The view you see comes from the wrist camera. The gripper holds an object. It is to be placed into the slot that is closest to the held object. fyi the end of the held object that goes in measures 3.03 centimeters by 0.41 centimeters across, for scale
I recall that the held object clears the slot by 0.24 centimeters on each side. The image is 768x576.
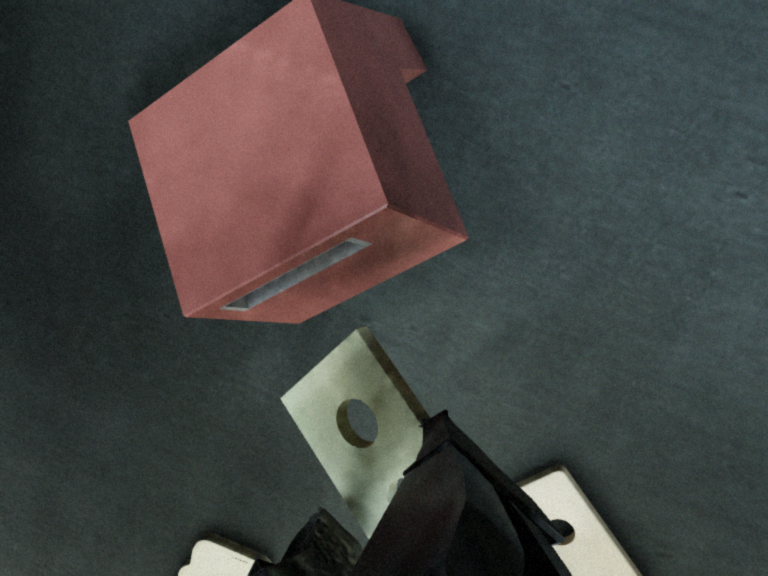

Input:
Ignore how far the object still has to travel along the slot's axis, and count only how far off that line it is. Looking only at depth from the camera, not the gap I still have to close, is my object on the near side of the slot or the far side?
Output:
It's on the far side.

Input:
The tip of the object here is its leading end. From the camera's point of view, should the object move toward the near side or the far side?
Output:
Toward the near side.

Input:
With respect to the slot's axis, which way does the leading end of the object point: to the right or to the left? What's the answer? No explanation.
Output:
left

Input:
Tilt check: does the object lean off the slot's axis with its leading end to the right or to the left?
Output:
left

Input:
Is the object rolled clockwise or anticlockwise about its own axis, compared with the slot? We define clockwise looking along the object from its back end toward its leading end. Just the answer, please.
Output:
anticlockwise

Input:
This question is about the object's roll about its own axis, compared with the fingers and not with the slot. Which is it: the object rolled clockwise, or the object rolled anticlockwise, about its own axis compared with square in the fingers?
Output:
anticlockwise
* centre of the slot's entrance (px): (294, 276)
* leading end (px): (321, 362)
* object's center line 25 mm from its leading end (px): (383, 458)
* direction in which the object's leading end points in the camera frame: [-0.56, -0.80, 0.22]
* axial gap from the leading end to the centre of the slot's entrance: 20.5 mm
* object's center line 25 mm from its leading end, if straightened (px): (357, 471)
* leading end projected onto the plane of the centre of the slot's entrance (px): (293, 280)
